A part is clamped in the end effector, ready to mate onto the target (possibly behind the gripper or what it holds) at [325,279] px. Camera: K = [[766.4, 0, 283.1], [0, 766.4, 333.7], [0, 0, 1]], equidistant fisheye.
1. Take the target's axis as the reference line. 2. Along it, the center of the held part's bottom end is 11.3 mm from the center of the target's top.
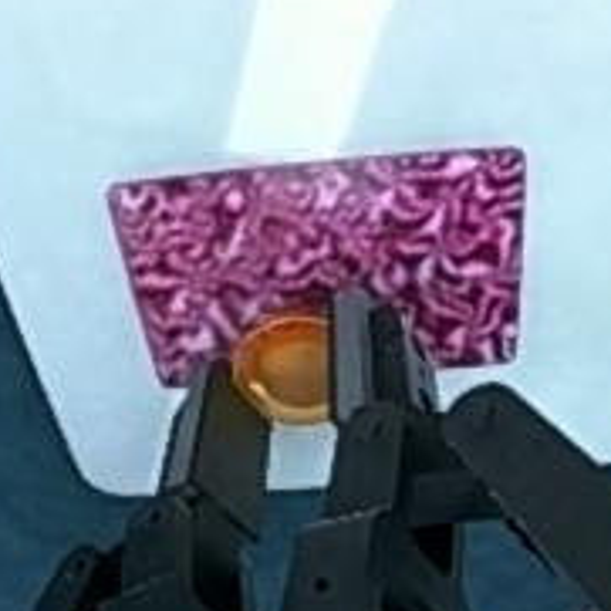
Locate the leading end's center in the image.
(302, 362)
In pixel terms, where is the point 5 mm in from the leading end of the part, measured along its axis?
(302, 377)
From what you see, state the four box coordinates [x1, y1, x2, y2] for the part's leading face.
[235, 307, 370, 411]
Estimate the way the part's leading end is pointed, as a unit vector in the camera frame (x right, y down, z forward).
[0.05, -0.62, 0.78]
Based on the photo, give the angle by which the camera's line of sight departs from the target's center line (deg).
33
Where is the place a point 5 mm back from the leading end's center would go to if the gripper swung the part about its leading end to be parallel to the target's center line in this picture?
(302, 377)
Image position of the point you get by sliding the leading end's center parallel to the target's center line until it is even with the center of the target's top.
(304, 331)
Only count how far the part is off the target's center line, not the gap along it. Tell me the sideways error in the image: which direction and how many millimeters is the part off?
Left, 4 mm
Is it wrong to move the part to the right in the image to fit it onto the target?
No
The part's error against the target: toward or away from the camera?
Away
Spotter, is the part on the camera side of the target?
No
